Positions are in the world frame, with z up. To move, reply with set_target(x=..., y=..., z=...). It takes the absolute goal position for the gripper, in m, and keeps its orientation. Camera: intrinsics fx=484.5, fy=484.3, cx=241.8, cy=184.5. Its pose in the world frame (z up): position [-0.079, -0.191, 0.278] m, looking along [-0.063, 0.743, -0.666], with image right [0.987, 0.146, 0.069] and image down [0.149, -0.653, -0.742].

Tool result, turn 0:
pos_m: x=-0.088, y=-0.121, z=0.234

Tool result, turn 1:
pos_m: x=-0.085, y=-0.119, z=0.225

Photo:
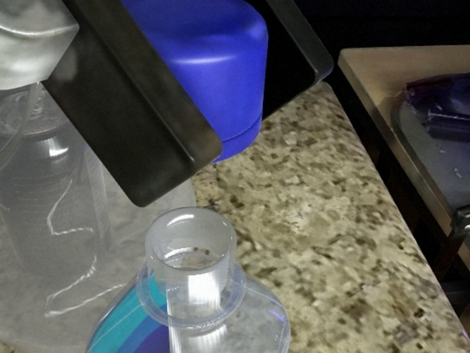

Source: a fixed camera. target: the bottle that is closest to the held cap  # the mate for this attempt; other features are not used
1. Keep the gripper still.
set_target(x=-0.085, y=-0.119, z=0.225)
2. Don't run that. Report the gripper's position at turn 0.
x=-0.088, y=-0.121, z=0.234
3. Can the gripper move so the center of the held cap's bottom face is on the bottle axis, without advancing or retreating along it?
set_target(x=-0.085, y=-0.111, z=0.225)
